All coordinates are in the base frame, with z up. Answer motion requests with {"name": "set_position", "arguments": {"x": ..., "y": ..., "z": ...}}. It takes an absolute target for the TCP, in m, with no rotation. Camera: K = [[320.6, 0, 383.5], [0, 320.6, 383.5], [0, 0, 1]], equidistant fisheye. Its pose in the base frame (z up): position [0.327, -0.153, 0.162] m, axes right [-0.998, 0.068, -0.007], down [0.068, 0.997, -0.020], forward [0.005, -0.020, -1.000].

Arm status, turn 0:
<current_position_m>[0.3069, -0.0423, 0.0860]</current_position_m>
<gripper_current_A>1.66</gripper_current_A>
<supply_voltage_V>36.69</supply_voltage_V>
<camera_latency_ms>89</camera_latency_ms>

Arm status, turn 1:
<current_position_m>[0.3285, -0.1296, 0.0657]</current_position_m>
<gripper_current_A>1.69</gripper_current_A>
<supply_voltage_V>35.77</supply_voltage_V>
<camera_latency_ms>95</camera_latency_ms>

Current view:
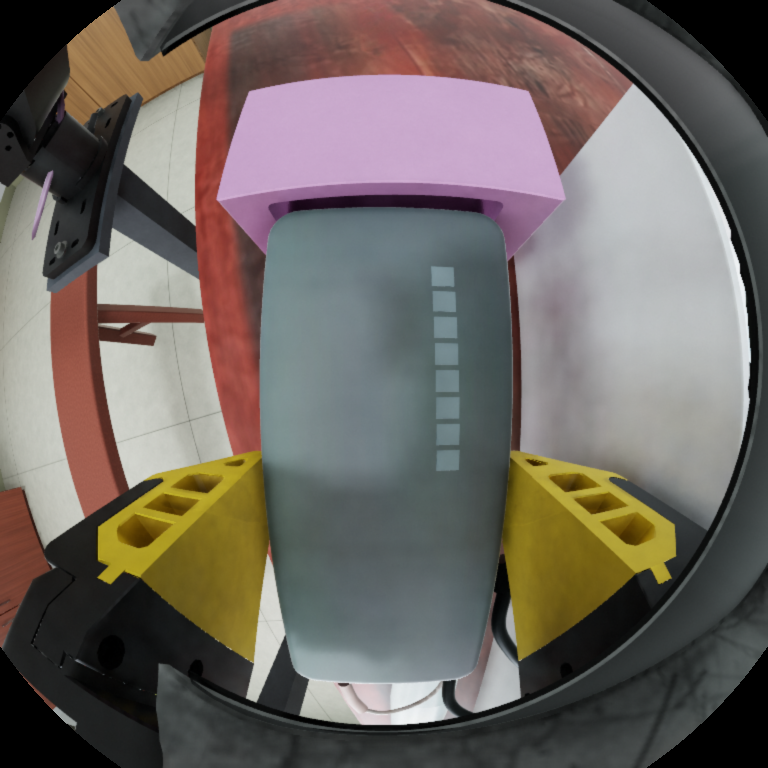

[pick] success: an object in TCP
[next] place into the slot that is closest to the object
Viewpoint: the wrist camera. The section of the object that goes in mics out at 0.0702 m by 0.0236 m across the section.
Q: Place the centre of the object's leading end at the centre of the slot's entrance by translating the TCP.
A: {"name": "set_position", "arguments": {"x": 0.3286, "y": -0.1310, "z": 0.0674}}
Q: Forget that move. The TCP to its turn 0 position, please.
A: {"name": "set_position", "arguments": {"x": 0.3069, "y": -0.0423, "z": 0.0860}}
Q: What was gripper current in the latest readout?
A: 1.69 A
